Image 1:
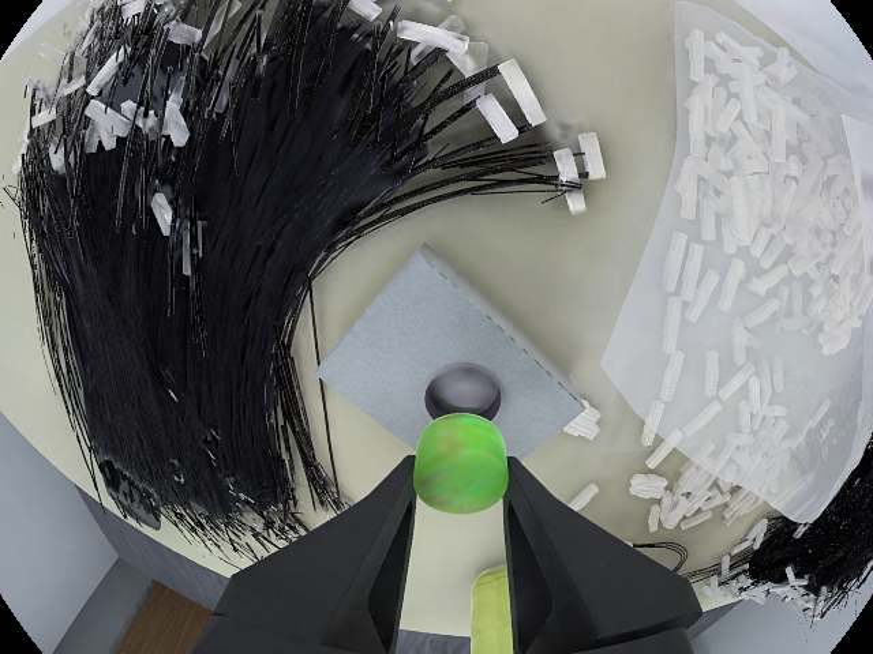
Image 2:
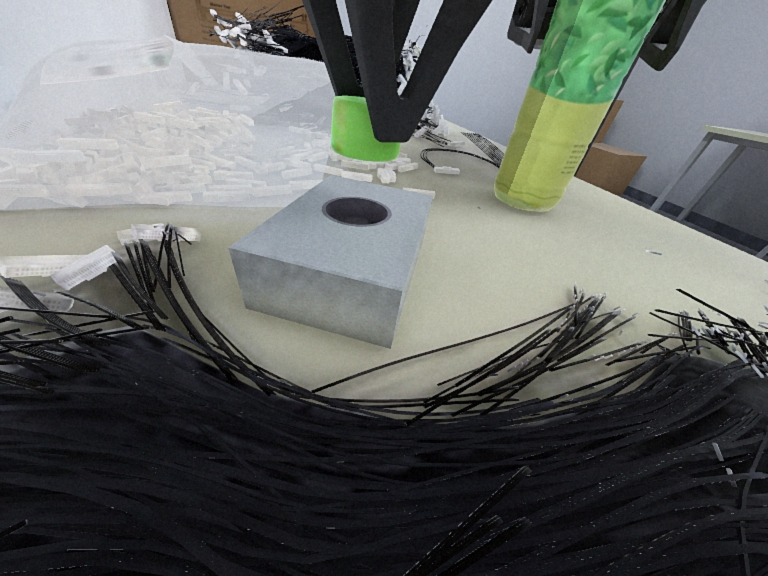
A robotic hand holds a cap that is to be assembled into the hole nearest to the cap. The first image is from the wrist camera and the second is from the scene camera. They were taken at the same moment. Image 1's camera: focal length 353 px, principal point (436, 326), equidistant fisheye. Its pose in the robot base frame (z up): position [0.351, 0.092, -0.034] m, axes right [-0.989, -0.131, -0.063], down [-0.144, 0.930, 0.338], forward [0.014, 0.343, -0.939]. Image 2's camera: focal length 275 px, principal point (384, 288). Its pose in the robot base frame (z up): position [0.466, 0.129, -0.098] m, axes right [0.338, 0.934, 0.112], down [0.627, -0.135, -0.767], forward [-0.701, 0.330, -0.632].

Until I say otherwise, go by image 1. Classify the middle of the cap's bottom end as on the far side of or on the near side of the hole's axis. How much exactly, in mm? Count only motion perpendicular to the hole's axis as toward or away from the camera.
far side, 2.0 mm
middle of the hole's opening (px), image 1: (462, 400)
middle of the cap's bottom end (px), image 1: (460, 447)
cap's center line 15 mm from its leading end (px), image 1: (460, 477)
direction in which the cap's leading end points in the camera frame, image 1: [0.06, -0.36, 0.93]
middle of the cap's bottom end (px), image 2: (365, 151)
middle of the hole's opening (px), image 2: (357, 210)
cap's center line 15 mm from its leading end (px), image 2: (368, 112)
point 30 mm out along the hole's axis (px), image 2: (360, 145)
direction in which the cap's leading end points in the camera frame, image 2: [-0.13, 0.77, 0.62]
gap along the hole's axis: 27.7 mm
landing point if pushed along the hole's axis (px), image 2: (361, 210)
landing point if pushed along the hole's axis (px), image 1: (461, 405)
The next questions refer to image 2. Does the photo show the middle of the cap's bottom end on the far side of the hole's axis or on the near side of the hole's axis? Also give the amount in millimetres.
far side, 0.2 mm
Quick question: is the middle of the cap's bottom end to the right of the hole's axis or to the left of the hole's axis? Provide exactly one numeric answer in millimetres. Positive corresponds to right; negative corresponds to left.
2.1
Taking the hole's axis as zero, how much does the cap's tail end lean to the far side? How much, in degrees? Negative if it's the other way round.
1
